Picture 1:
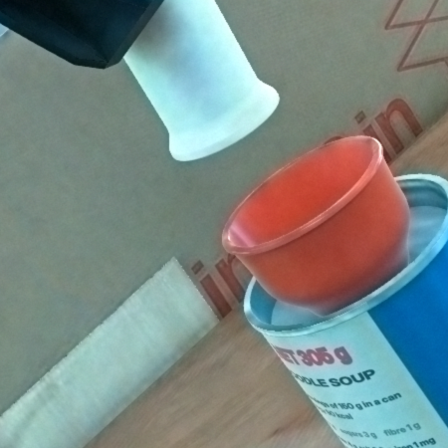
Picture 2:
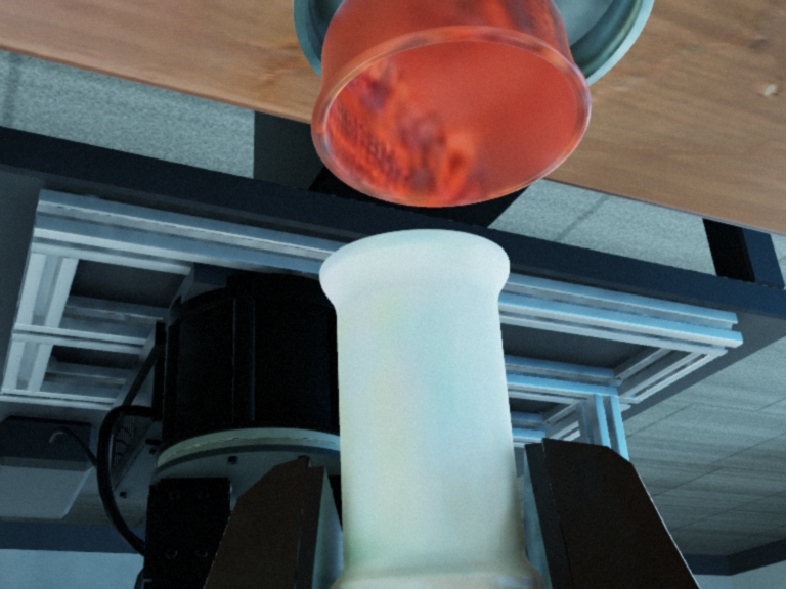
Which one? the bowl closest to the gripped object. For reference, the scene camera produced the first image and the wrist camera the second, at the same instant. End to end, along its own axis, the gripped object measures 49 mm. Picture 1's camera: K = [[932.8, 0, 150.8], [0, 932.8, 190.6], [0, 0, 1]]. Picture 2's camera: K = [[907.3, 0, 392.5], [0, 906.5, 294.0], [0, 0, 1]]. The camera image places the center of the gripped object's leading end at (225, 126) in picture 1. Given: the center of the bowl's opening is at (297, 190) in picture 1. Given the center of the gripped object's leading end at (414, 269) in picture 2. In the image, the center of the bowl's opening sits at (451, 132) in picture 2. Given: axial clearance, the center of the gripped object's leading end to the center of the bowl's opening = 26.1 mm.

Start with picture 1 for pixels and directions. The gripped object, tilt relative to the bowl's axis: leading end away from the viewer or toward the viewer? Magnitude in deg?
Away, 4°
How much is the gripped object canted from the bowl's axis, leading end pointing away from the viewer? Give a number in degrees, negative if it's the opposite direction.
+4
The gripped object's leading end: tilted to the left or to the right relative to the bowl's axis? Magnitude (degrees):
Left, 4°
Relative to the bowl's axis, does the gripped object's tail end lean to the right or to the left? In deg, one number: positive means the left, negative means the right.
-4
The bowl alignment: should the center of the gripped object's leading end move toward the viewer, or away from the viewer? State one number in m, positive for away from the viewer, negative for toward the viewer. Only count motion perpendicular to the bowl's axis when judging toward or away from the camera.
+0.006
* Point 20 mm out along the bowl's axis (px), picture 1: (254, 128)
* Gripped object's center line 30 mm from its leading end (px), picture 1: (163, 19)
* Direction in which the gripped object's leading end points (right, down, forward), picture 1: [0.51, 0.80, 0.33]
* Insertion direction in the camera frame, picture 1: [0.58, 0.78, 0.25]
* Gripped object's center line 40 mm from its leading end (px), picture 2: (432, 533)
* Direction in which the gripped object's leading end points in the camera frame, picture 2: [-0.05, -0.93, 0.37]
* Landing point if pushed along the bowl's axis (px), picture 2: (404, 134)
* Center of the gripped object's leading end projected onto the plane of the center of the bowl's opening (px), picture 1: (283, 209)
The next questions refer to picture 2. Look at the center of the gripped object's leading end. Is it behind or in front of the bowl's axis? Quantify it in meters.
In front, 0.001 m
